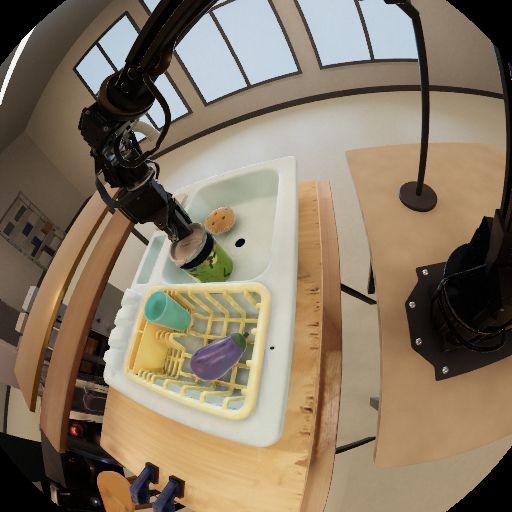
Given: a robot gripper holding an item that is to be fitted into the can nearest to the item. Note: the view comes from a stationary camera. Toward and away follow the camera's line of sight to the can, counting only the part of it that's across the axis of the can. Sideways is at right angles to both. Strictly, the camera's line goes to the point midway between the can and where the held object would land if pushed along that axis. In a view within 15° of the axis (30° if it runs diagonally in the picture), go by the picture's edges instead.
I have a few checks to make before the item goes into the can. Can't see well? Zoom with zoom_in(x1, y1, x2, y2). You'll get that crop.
zoom_in(160, 210, 260, 310)
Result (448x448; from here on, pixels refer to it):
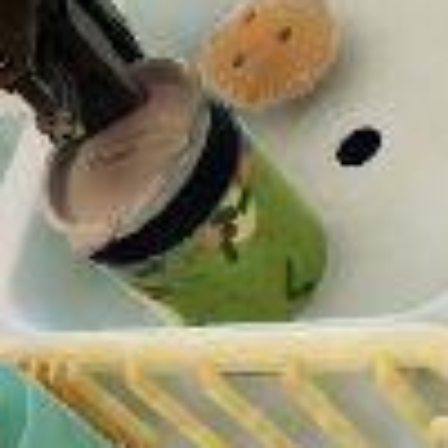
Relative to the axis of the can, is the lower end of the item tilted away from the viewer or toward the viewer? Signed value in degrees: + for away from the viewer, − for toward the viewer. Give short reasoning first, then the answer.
If it were straight, the item would be seen about 55° from end-on
It's seen about 56° from end-on
Its back end leans 56 - 55 = 1° away from the viewer, so its lower end points toward the viewer
Answer: -1
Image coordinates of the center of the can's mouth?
[155, 179]
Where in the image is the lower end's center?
[133, 159]
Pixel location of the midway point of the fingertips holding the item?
[117, 100]
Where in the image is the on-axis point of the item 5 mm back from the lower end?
[123, 150]
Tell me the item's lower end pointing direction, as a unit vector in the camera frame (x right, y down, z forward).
[0.43, 0.51, 0.74]
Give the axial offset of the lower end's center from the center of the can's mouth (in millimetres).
6.2 mm
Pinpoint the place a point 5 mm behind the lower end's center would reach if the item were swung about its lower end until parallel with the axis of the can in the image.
[124, 149]
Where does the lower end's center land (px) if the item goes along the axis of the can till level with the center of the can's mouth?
[145, 170]
